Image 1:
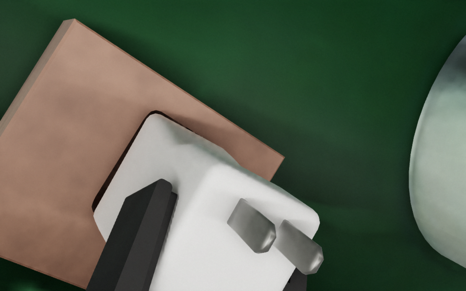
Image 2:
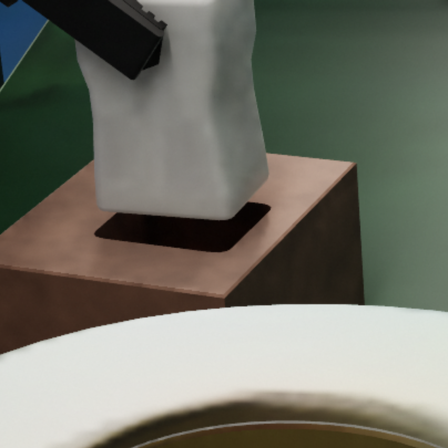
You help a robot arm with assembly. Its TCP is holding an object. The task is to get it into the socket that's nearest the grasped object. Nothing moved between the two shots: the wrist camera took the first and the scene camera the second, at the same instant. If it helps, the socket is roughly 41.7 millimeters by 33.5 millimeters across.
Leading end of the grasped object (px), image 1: x=161, y=183
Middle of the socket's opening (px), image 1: x=160, y=179
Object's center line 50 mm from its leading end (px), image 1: x=210, y=245
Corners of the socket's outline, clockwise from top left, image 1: x=152, y=105, x=226, y=152, x=167, y=247, x=86, y=210
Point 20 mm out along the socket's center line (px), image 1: x=176, y=198
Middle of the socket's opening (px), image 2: x=183, y=220
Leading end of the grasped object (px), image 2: x=184, y=195
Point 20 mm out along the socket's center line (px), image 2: x=176, y=154
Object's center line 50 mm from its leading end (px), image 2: x=165, y=24
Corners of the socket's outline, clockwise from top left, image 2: x=88, y=236, x=143, y=189, x=275, y=204, x=225, y=254
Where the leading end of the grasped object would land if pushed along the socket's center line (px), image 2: x=186, y=218
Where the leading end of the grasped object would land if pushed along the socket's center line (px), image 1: x=156, y=177

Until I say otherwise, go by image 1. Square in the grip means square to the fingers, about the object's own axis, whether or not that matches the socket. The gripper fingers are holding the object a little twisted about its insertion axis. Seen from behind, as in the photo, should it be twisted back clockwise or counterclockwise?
Clockwise

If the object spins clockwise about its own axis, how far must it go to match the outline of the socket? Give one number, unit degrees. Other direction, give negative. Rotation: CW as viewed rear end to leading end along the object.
3

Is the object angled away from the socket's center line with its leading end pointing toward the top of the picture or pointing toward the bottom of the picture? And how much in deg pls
Up, 1 degree

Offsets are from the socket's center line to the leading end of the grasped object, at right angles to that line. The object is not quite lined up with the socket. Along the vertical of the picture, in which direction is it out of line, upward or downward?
Upward

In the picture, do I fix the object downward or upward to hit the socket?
Fix it downward in the picture.

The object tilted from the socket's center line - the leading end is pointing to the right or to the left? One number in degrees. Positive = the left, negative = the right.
-1

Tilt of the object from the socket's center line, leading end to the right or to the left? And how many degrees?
Right, 1 degree

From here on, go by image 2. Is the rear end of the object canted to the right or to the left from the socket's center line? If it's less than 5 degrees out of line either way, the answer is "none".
none
